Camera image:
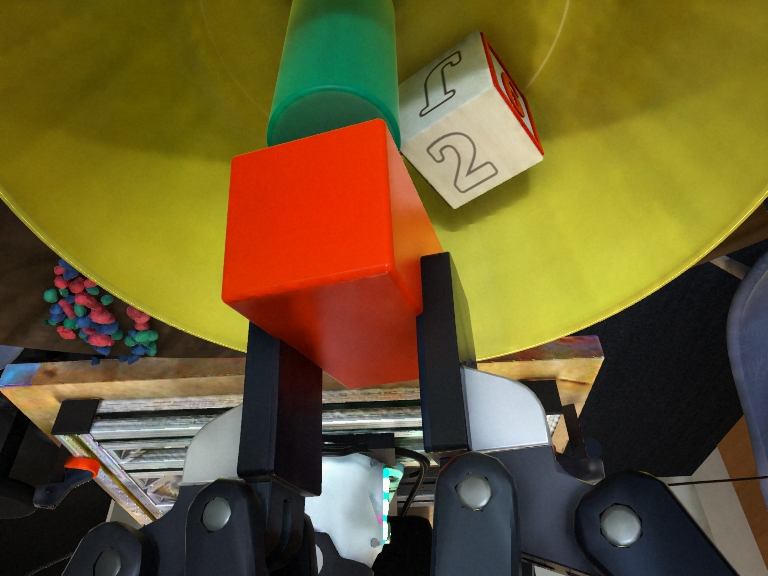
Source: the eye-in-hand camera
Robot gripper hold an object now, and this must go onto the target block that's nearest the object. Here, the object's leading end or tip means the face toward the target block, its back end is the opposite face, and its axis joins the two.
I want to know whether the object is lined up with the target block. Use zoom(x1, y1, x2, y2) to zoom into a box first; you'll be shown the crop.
zoom(110, 0, 540, 430)
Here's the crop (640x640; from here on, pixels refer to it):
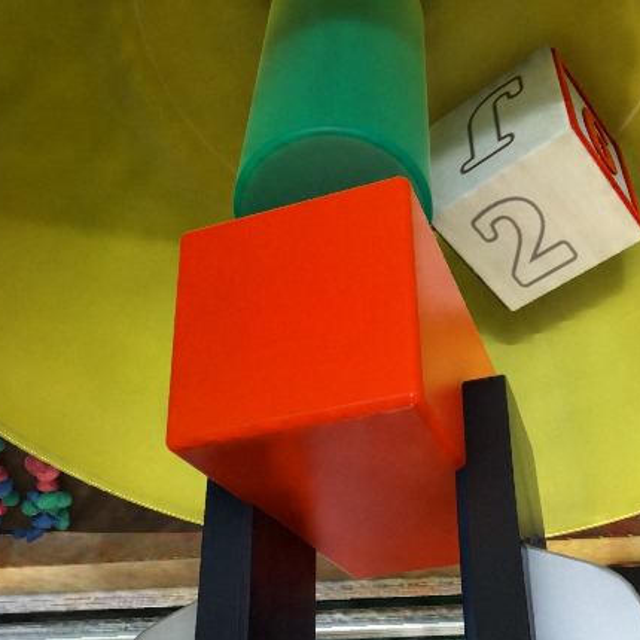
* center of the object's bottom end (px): (371, 323)
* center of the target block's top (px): (333, 220)
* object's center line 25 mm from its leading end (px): (379, 482)
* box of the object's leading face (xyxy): [177, 166, 507, 420]
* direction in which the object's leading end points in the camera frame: [-0.06, -0.91, 0.42]
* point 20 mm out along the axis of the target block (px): (328, 317)
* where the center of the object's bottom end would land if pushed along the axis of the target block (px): (371, 284)
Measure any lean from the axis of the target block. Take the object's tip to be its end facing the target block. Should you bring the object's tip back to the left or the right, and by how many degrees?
The right, 3°
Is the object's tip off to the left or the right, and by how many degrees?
The left, 3°
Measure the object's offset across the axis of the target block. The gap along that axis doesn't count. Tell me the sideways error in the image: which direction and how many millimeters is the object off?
Right, 5.9 mm
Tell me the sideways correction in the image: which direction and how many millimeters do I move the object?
Left, 5.9 mm
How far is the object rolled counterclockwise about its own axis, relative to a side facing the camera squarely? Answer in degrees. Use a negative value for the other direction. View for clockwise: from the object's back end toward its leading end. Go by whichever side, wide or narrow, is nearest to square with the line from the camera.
17
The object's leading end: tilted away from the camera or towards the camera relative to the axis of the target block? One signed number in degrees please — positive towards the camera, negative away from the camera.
15
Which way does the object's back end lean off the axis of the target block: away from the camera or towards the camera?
away
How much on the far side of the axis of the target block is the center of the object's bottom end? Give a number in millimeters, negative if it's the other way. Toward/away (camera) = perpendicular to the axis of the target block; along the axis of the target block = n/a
11.6
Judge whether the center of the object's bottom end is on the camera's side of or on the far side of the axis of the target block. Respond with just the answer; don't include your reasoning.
far side
